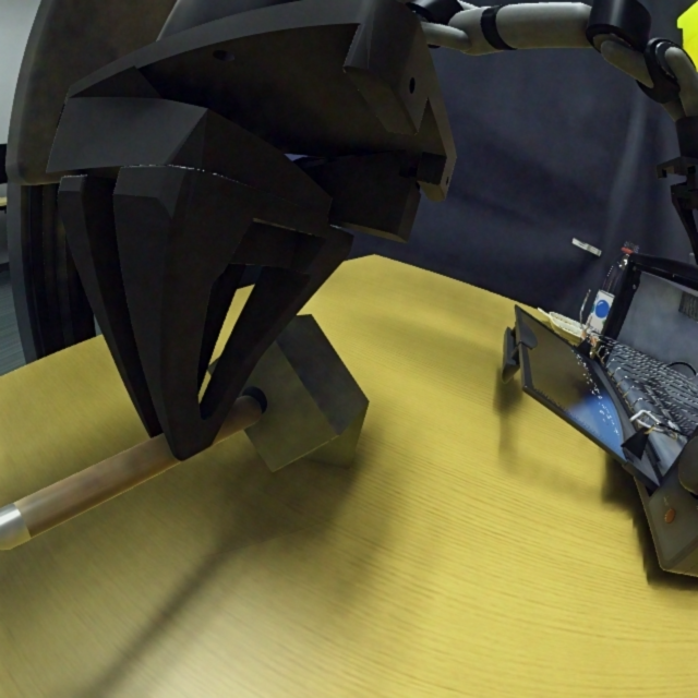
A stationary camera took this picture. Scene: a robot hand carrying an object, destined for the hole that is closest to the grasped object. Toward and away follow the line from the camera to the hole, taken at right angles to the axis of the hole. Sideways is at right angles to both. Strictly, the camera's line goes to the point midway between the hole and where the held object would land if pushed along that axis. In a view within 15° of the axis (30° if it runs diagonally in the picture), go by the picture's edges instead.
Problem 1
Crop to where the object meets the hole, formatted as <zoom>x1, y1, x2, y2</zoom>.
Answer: <zoom>190, 350, 300, 460</zoom>
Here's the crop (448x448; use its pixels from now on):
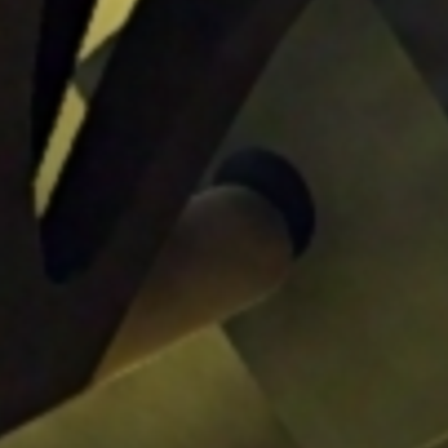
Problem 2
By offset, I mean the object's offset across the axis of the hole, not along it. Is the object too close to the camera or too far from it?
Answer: Too far
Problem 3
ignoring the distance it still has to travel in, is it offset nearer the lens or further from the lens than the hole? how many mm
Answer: further from the lens, 1 mm
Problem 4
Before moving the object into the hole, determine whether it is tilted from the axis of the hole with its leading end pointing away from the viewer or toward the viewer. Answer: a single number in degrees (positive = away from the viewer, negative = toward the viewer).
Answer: -1.4
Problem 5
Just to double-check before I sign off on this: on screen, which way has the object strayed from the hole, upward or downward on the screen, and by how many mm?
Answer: Downward, 2 mm
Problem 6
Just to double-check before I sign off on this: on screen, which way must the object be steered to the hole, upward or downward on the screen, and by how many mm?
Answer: Upward, 2 mm
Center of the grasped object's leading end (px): [250, 237]
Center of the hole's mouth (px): [261, 208]
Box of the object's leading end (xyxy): [204, 181, 299, 291]
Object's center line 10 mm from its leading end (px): [193, 265]
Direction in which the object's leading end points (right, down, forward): [0.31, -0.13, 0.94]
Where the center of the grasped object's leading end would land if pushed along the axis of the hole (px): [262, 231]
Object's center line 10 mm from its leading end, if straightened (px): [195, 265]
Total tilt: 1.5°
